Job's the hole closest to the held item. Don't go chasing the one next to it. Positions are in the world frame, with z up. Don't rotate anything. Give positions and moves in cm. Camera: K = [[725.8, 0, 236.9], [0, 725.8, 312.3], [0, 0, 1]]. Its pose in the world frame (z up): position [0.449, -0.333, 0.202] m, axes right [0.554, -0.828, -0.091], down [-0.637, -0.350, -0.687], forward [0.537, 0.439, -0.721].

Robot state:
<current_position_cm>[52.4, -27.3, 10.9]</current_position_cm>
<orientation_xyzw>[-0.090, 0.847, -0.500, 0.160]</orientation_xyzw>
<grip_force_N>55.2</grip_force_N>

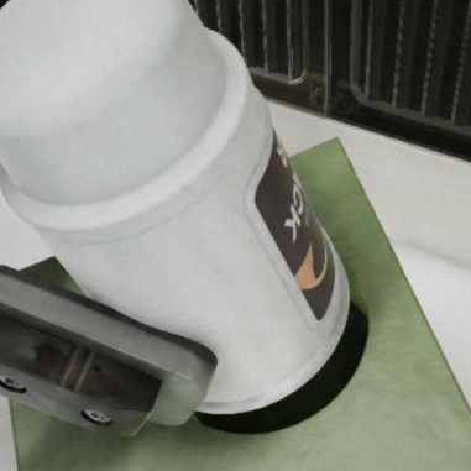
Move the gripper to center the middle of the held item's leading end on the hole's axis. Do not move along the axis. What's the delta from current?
[0.0, -0.2, 0.0]
